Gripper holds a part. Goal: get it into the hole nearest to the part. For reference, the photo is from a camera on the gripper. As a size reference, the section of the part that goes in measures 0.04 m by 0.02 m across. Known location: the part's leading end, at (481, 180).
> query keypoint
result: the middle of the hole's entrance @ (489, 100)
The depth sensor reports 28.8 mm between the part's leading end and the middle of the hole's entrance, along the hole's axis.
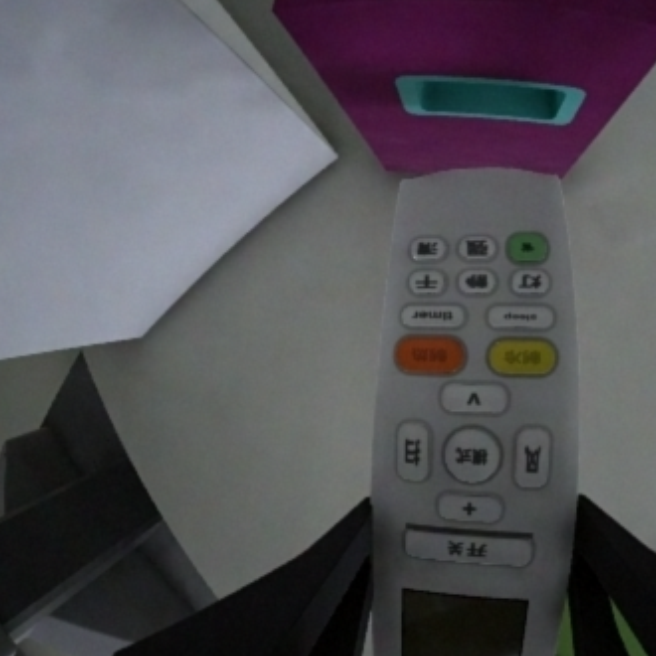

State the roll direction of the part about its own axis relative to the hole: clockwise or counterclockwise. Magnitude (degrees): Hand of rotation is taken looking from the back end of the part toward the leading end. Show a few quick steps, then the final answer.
Across its leading end, its midline runs from (428, 182) to (536, 179)
Matched to the hole, that would run from (427, 180) to (536, 182)
So it's rolled about 7° counterclockwise
Answer: Counterclockwise, 7 deg

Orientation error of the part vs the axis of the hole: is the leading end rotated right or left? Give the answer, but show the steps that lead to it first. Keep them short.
Leading end at (481, 180)
50 mm back along its center line: (479, 382)
If it were straight, that would be at (467, 377)
The difference has a component of 11.8 px right
At about 4.09 px/mm, that's 11.8 / 4.09 = 2.9 mm
Its back end leans asin(2.9 / 50) = 3° that way, so its leading end points left
Answer: Left

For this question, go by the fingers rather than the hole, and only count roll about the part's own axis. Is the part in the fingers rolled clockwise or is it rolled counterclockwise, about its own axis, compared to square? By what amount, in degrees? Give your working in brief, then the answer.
Across its leading end, its midline runs from (428, 182) to (536, 179)
Square in the fingers, that would run from (427, 180) to (536, 182)
So it's rolled about 8° counterclockwise
Answer: Counterclockwise, 8 deg

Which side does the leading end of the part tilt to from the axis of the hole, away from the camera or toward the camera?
Away

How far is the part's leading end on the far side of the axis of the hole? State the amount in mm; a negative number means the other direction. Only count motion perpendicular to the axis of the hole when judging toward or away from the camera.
-12.6

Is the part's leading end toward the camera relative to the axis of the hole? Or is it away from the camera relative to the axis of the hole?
Toward

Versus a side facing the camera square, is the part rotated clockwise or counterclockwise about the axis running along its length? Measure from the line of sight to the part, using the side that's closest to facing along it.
Counterclockwise

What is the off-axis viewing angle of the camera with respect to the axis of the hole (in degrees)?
65 deg

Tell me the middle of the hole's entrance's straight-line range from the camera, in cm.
13.6 cm

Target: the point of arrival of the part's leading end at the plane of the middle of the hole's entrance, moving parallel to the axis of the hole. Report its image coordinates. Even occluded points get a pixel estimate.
(486, 80)

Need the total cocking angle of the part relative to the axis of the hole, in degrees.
9 deg
